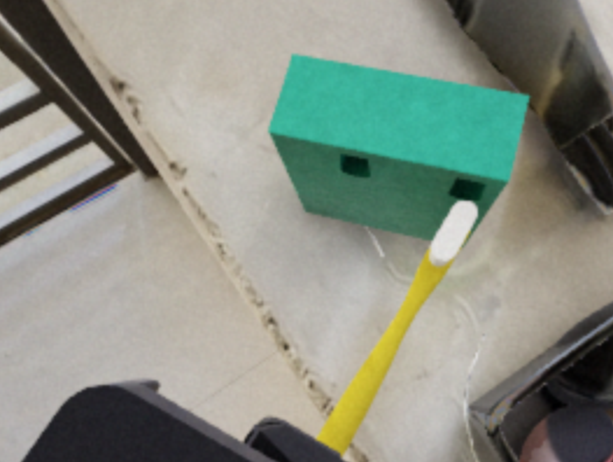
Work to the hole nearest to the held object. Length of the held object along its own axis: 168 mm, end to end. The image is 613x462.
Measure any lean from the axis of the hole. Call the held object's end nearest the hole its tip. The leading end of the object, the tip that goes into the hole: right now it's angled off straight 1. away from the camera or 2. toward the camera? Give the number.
1
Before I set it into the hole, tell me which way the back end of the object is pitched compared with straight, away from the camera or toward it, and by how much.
Toward the camera by 8.7°
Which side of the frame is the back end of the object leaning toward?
Left
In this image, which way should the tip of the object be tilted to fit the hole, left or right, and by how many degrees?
Left, 14.2 degrees
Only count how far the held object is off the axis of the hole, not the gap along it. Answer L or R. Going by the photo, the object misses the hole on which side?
R
